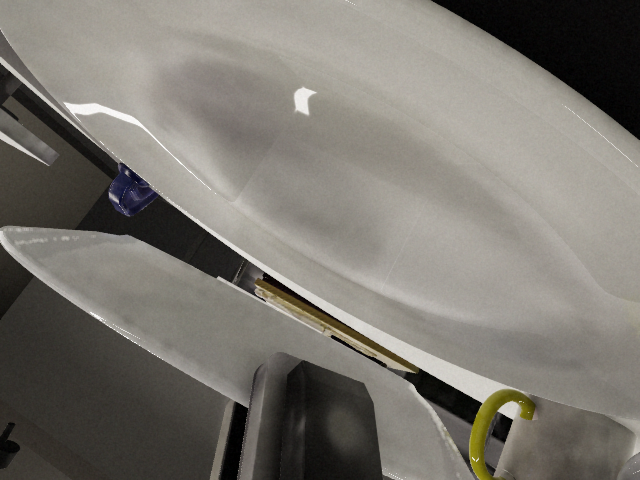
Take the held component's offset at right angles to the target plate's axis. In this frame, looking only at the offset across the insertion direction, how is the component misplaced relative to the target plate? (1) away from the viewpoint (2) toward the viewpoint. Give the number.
1
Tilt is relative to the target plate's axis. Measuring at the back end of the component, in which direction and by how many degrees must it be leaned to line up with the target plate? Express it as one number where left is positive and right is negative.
+2°
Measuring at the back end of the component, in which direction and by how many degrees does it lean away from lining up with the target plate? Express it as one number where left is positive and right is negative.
-2°
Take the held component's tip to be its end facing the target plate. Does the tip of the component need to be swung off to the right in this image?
Yes.
